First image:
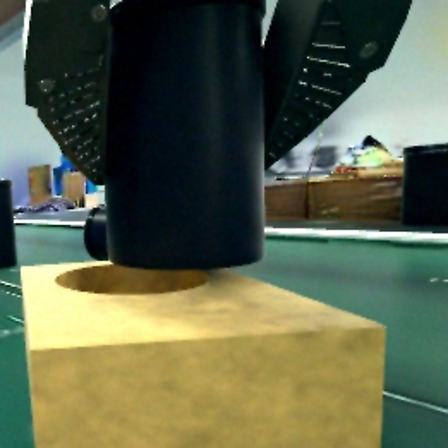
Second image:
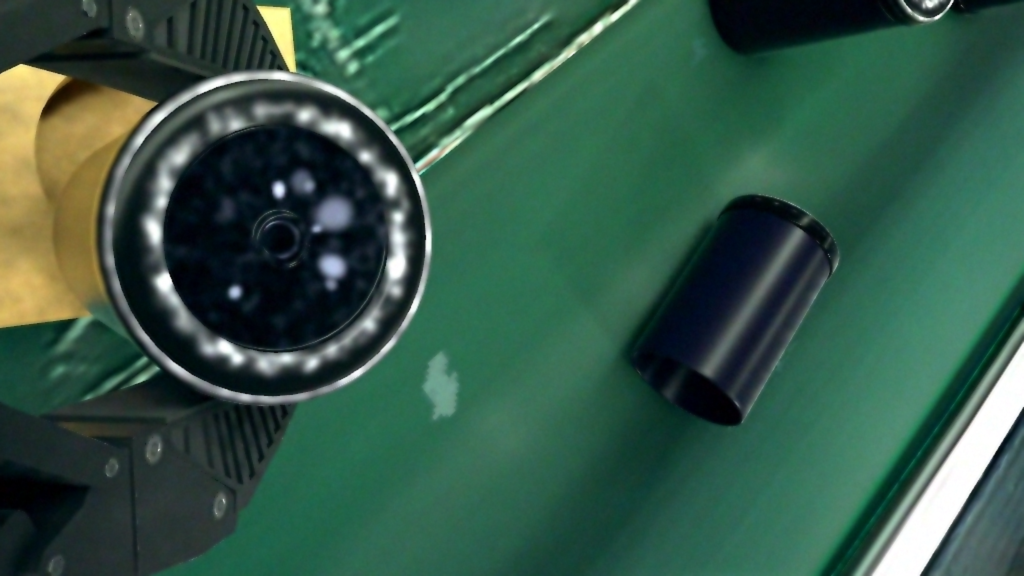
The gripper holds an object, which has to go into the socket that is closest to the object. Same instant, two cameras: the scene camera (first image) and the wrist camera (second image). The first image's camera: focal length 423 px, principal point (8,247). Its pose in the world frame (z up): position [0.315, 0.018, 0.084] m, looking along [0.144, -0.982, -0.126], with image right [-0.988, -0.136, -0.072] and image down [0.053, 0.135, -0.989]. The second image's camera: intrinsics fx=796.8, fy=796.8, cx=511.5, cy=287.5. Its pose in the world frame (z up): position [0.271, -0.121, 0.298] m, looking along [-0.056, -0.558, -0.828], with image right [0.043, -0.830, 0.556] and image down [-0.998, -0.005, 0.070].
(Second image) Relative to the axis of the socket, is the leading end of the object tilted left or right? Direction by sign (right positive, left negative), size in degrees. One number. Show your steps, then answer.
Leading end at (173,236)
50 mm back along its center line: (218,238)
If it were straight, that would be at (216,240)
The difference has a component of 2.6 px right
At about 4.36 px/mm, that's 2.6 / 4.36 = 0.6 mm
Its tail end leans asin(0.6 / 50) = 1° that way, so its leading end points left
Answer: -1

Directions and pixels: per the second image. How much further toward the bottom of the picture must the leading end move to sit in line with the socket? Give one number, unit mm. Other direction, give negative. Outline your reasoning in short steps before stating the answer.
Leading end at (173,236), socket at (159,159)
Gap along the axis ≈ 6.9 mm
Pushed straight in, it lands at (168,236)
Its miss has a component of 77.5 px toward the bottom of the picture
Scale that way ≈ 3.41 px/mm
Offset = 77.5 / 3.41 = 22.7 mm
Answer: -22.7

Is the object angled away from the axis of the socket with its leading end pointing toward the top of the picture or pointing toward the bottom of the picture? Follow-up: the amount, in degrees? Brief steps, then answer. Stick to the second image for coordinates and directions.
Leading end at (173,236)
50 mm back along its center line: (218,238)
If it were straight, that would be at (216,240)
The difference has a component of 2.5 px toward the top of the picture
At about 4.22 px/mm, that's 2.5 / 4.22 = 0.6 mm
Its tail end leans asin(0.6 / 50) = 1° that way, so its leading end points toward the bottom of the picture
Answer: down, 1 degree
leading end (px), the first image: (181,257)
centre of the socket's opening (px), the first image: (128,276)
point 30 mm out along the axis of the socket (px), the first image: (126,206)
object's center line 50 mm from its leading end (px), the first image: (177,137)
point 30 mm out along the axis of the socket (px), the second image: (181,151)
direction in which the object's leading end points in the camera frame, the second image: [-0.57, -0.06, 0.82]
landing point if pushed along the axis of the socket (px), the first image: (182,273)

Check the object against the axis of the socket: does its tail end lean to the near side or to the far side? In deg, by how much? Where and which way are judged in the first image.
far side, 1 degree
